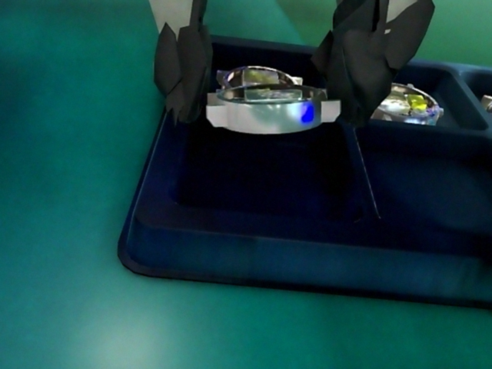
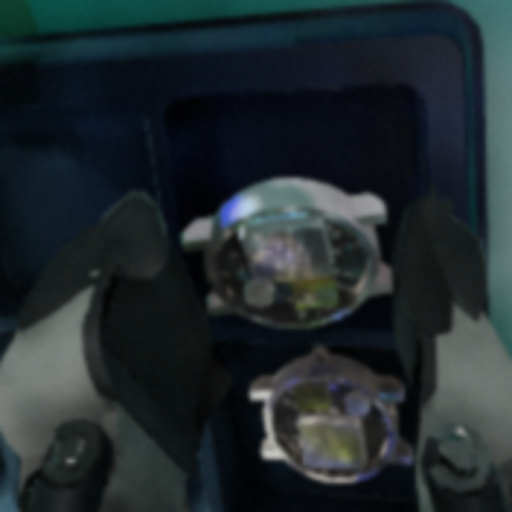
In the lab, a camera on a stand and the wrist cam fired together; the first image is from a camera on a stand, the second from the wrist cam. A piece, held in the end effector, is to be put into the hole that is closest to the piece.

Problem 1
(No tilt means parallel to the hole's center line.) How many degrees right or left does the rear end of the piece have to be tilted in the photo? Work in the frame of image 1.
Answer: 9° right.
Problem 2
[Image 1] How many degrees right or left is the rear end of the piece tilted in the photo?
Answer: 9° left.
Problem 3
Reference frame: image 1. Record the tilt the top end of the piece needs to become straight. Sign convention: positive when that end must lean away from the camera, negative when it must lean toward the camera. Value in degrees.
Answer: -16°
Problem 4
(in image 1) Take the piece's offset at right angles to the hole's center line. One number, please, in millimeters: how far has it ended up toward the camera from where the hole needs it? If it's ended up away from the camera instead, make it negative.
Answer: +1 mm
